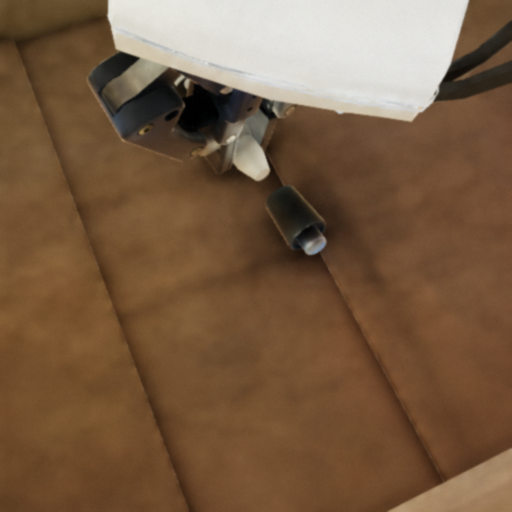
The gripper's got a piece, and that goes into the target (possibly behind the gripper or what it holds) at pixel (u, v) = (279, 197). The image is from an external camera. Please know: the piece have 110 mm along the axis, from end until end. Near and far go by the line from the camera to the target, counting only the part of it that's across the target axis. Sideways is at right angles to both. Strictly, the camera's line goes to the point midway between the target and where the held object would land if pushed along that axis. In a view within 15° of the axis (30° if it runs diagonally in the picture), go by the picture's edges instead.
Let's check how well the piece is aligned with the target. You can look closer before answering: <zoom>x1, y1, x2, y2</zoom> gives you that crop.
<zoom>210, 120, 310, 220</zoom>
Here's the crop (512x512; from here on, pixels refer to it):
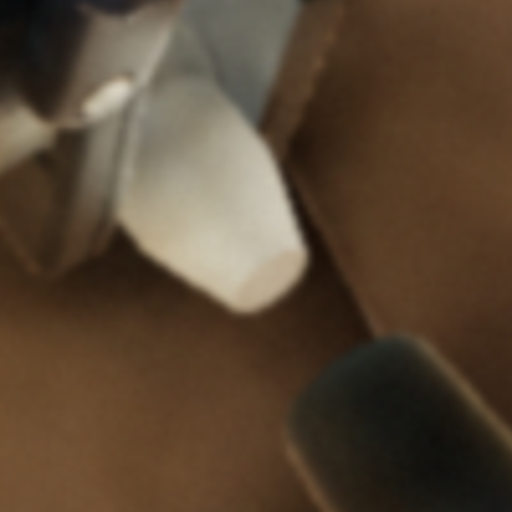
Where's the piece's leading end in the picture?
(270,280)
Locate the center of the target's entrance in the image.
(357,397)
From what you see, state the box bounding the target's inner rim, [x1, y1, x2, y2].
[285, 337, 427, 455]
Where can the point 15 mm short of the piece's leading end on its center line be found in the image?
(174,161)
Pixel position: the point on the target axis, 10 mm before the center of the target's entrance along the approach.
(297,316)
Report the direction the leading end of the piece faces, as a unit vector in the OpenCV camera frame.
[0.57, 0.76, -0.32]
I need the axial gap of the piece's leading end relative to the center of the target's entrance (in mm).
14.4 mm
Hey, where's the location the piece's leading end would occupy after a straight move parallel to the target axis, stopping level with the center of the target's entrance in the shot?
(356,396)
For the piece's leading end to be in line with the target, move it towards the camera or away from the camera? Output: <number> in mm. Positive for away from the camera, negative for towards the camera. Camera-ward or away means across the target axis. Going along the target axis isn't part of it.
0.2
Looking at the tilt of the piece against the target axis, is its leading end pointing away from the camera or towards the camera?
away
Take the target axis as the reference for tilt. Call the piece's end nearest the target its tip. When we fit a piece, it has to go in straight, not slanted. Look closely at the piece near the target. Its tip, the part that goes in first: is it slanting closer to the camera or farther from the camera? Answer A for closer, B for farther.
B
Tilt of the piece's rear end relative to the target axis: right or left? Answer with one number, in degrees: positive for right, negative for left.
-2
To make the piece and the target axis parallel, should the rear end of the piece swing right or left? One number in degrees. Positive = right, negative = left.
2
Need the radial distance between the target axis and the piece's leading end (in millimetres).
0.2 mm
